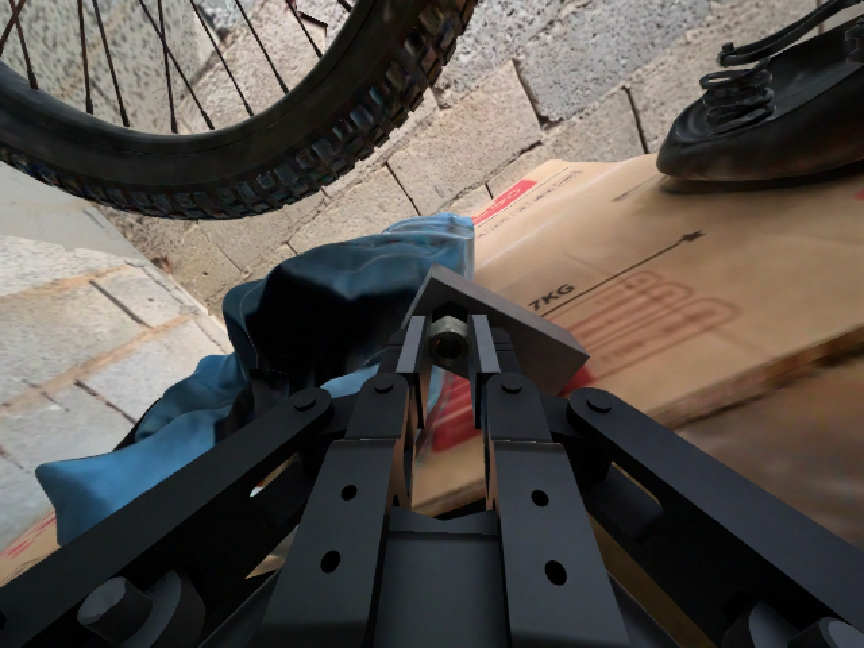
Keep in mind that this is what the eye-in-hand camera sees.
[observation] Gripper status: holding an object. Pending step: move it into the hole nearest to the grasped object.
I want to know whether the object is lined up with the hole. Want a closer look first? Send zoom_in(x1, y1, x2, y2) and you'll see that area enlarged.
zoom_in(370, 250, 510, 390)
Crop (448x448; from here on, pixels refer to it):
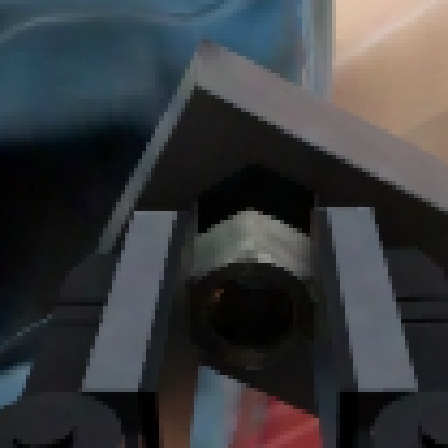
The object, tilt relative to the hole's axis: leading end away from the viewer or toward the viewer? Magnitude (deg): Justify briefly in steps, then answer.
Leading end at x=251, y=266
10 mm back along its center line: x=250, y=310
If it were straight, that would be at x=252, y=305
The difference has a component of 5.5 px away from the viewer
At about 7.63 px/mm, that's 5.5 / 7.63 = 0.7 mm
Its back end leans asin(0.7 / 10) = 4° that way, so its leading end points toward the viewer
=> Toward, 4°
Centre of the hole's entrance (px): x=255, y=228
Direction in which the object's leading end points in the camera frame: [0.05, -0.48, 0.87]
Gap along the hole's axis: 15.2 mm
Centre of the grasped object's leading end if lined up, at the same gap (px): x=257, y=278
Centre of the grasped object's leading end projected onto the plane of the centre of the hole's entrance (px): x=250, y=217
